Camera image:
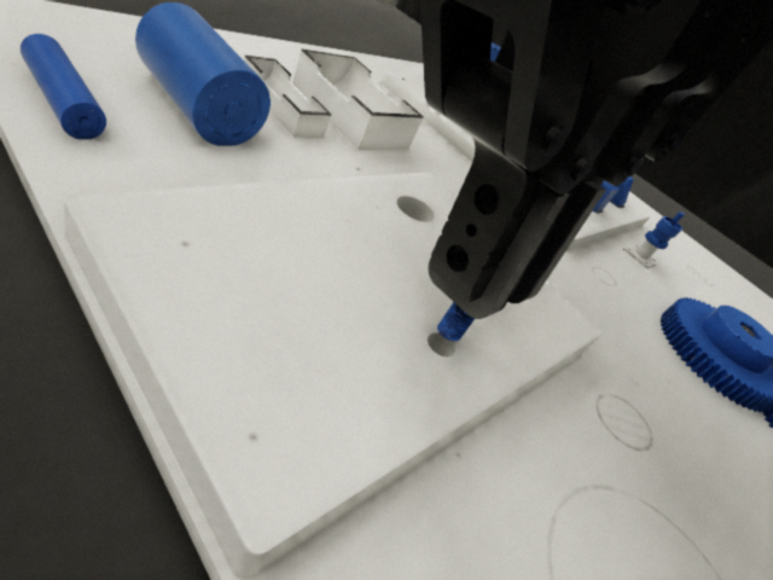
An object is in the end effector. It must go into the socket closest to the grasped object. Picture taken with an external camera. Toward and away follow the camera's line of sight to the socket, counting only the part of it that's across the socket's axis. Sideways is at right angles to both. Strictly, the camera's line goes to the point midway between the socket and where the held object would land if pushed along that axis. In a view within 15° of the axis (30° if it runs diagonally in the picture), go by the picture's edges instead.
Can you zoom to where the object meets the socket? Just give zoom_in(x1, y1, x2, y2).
zoom_in(380, 270, 510, 400)
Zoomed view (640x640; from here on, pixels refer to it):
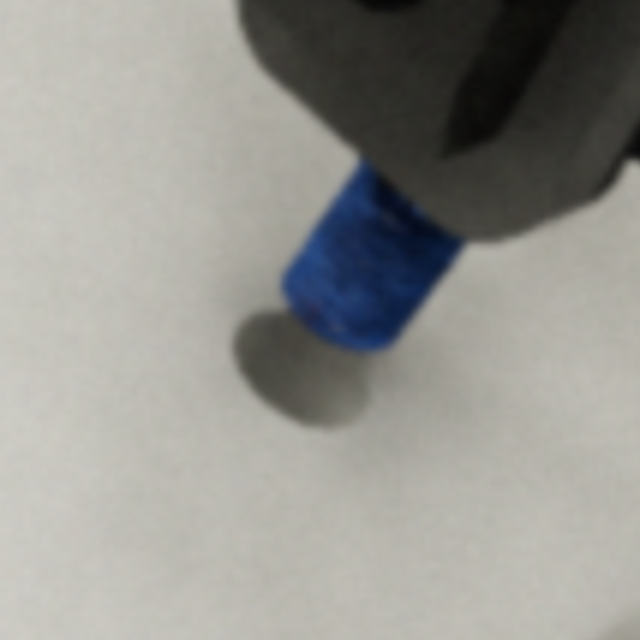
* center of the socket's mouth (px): [303, 368]
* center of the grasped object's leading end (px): [339, 306]
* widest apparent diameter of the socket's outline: 151 px
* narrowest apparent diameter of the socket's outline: 94 px
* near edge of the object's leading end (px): [315, 340]
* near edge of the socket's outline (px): [275, 407]
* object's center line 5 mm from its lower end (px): [377, 252]
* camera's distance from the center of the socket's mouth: 14.7 cm
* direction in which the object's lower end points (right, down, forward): [-0.37, 0.70, 0.61]
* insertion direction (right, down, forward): [-0.38, 0.70, 0.61]
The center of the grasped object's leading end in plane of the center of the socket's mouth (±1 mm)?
no
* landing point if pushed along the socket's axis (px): [320, 333]
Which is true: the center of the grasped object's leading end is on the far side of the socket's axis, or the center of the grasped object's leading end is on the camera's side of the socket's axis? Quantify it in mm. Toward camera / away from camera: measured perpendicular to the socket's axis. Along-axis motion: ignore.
far side, 3.6 mm
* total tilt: 1°
